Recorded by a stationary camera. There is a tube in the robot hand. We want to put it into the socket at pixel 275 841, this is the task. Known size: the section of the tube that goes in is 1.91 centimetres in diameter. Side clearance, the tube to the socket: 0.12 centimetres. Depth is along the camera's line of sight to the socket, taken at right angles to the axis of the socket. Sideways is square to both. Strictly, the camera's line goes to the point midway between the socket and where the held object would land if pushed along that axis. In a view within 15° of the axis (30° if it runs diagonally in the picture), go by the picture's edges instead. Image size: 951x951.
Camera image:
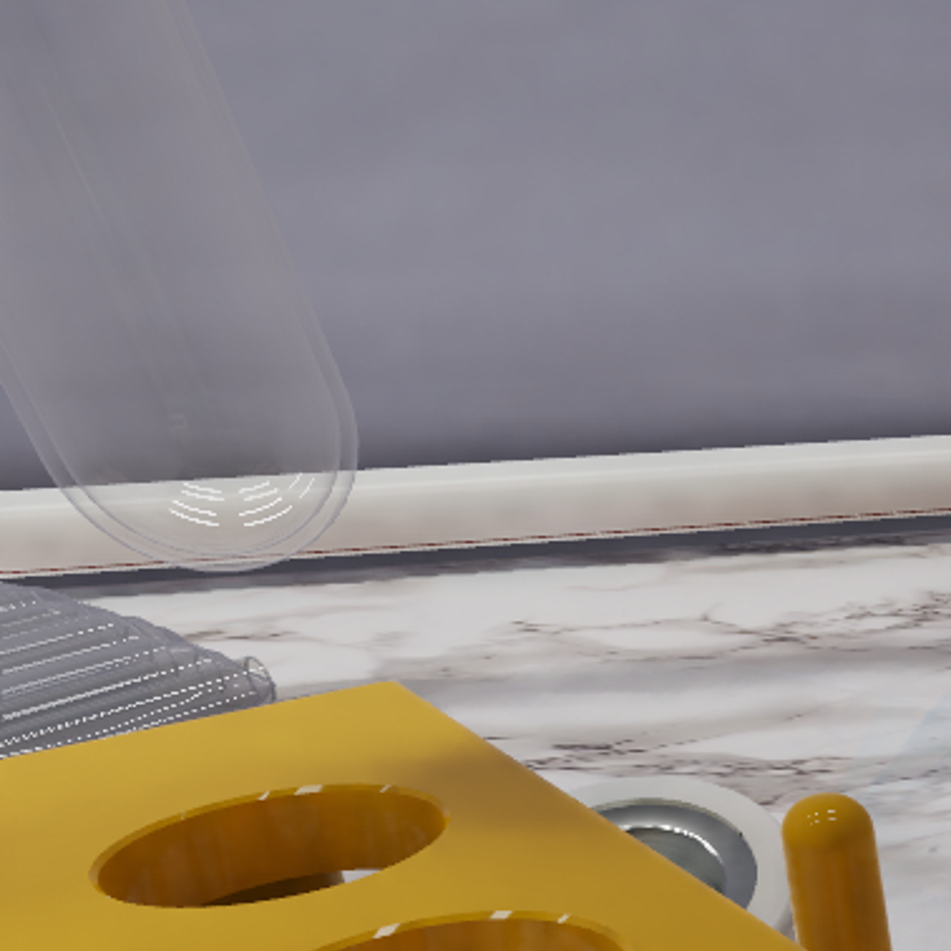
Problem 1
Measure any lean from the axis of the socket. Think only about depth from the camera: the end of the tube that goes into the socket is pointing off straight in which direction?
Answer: Away from the camera
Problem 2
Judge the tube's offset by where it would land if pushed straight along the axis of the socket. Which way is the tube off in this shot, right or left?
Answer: It's off to the right.
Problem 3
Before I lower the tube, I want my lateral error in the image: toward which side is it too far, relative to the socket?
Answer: The right.
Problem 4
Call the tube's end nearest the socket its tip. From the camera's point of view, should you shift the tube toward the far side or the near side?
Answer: The near side
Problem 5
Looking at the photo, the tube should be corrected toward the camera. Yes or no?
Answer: Yes
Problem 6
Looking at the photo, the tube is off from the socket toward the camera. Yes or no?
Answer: No
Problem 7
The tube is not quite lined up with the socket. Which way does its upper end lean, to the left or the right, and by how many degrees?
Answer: To the left, 9°
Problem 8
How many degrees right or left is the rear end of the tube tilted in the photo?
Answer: 9° left.
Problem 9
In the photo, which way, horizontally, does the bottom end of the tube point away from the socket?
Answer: Right
